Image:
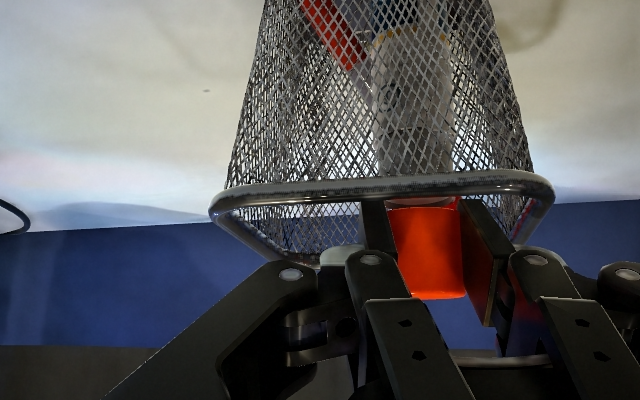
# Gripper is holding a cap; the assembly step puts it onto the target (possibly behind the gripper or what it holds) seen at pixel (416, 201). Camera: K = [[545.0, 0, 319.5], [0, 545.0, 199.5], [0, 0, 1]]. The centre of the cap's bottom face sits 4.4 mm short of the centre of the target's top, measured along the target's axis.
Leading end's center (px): [417, 216]
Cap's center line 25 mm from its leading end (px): [420, 296]
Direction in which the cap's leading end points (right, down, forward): [0.00, -0.97, 0.23]
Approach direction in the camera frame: [0.01, -0.96, 0.30]
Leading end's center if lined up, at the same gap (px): [417, 214]
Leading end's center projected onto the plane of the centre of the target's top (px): [416, 202]
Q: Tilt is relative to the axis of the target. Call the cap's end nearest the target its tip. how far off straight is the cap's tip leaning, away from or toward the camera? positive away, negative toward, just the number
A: -4.0°
